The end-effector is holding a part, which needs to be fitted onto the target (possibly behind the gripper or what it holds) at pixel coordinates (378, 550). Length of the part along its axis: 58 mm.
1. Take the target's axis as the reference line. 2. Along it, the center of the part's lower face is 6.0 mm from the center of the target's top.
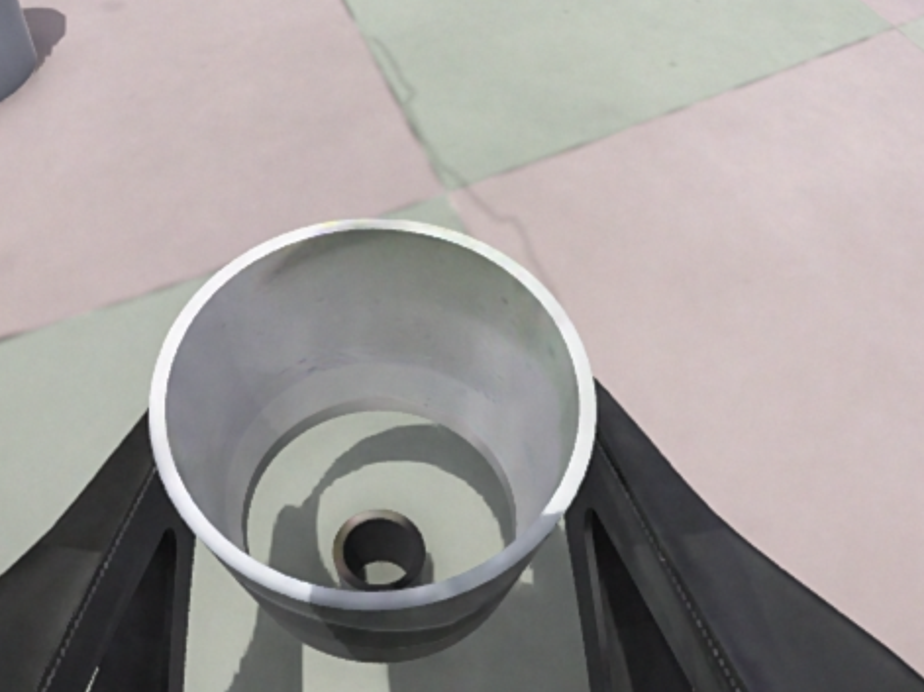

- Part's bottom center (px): [379, 526]
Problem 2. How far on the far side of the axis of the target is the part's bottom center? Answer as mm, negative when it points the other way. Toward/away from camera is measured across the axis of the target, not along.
3
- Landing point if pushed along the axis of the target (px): [380, 534]
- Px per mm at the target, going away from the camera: 4.7
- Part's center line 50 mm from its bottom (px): [372, 415]
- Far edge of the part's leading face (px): [371, 402]
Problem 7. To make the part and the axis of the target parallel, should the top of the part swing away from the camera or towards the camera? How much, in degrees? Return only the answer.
Away, 1°
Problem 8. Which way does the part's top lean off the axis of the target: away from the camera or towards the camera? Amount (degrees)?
Towards, 1°
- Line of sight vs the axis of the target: 16°
